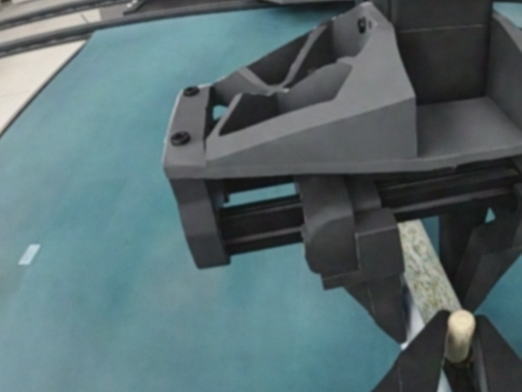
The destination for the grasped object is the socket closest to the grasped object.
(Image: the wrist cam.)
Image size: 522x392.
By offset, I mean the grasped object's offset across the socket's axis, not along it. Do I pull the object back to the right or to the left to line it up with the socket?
right
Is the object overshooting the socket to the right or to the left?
left
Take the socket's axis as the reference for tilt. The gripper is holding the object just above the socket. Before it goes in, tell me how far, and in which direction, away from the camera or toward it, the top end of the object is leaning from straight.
7 degrees, toward the camera
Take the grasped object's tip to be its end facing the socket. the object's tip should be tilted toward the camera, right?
yes
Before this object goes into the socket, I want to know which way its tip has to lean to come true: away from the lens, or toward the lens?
Toward the lens
